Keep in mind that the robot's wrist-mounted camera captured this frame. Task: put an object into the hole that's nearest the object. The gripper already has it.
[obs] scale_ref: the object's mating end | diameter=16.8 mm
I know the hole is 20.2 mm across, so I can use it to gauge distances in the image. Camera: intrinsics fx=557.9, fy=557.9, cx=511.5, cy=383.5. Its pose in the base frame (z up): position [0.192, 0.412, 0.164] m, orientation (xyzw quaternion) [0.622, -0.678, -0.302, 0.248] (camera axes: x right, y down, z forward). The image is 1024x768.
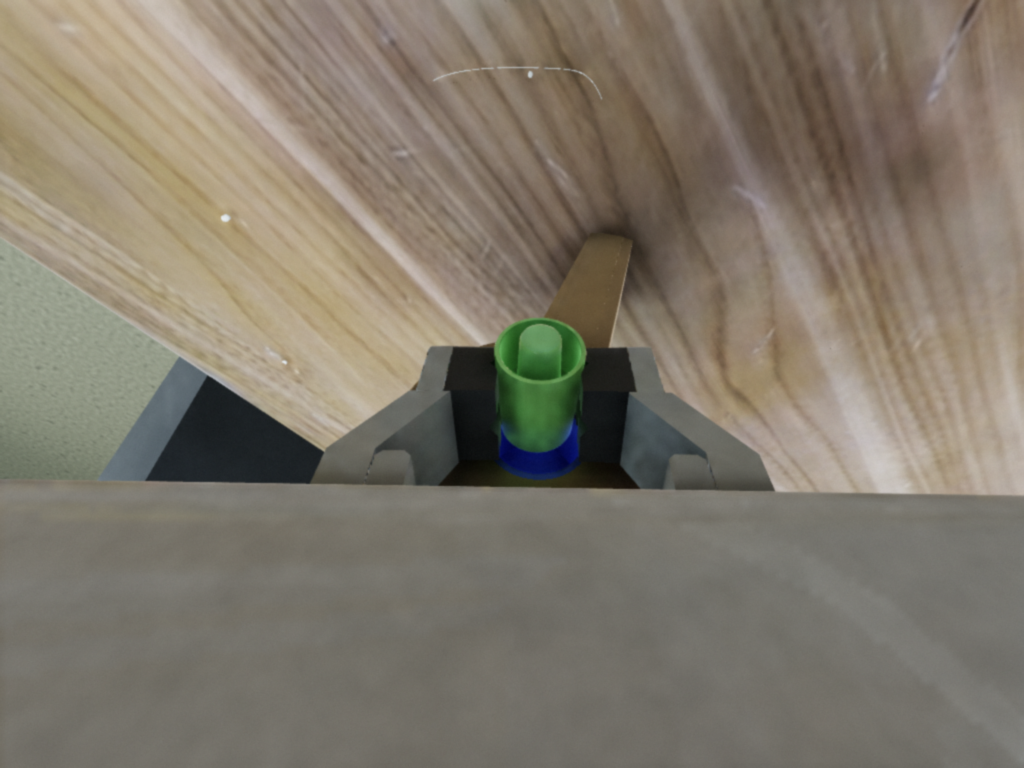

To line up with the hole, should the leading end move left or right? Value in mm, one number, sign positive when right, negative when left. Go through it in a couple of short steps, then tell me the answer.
Leading end at [536, 423], hole at [537, 435]
Gap along the axis ≈ 1.4 mm
Pushed straight in, it lands at [536, 427]
Its miss has a component of 1.7 px left
Scale that way ≈ 4.52 px/mm
Offset = 1.7 / 4.52 = 0.4 mm
Answer: 0.4
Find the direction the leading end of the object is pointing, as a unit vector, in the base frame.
[-0.99, 0.10, -0.08]
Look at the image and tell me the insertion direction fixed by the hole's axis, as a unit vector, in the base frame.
[-0.99, 0.13, 0.00]
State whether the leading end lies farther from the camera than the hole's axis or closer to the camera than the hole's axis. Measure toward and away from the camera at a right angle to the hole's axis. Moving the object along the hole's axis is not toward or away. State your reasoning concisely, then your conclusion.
Leading end at [536, 423], hole at [537, 435]
Gap along the axis ≈ 1.4 mm
Pushed straight in, it lands at [536, 427]
Its miss has a component of 8.6 px farther from the camera
Scale that way ≈ 3.5 px/mm
Offset = 8.6 / 3.5 = 2.5 mm
Answer: farther
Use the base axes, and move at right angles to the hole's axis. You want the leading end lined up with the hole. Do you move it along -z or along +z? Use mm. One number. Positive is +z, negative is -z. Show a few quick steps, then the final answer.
Move right ≈ 0.4 mm, along [-0.13, -0.99, 0.06]
Move farther from the camera ≈ -2.5 mm, along [-0.01, -0.06, -1.00]
z: 0.4 × 0.06 + -2.5 × -1.0 = 2.5 mm
Answer: 2.5
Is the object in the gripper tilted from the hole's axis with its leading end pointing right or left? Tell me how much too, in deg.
1° right
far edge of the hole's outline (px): [539, 402]
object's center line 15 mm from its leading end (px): [538, 379]
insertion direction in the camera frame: [-0.02, 0.69, 0.72]
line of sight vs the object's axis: 36°
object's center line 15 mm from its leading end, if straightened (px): [540, 375]
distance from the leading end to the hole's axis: 2.5 mm
